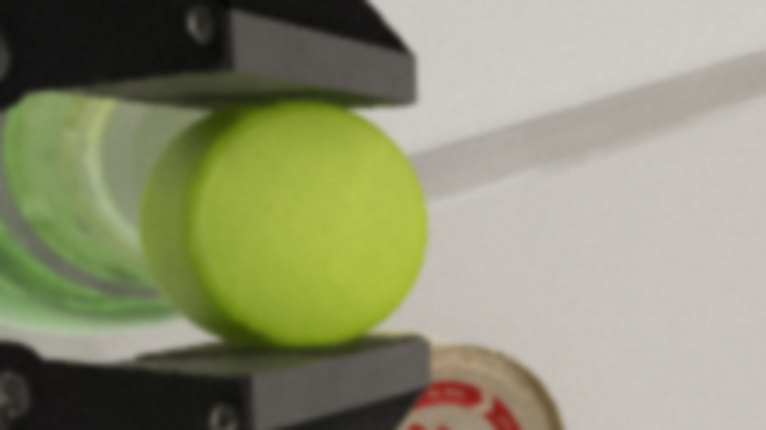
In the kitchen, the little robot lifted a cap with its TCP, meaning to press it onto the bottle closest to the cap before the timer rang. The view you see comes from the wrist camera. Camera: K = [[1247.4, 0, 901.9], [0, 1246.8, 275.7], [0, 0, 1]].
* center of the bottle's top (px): [241, 163]
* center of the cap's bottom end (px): [270, 225]
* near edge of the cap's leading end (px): [137, 207]
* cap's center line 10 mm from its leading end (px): [310, 224]
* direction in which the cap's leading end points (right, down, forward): [-0.79, -0.01, 0.62]
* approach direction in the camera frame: [-0.76, -0.11, 0.64]
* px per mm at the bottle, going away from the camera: 8.0
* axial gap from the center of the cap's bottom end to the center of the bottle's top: 12.7 mm
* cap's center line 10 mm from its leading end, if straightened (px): [307, 232]
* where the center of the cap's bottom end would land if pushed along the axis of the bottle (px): [227, 217]
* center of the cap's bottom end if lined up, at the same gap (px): [284, 168]
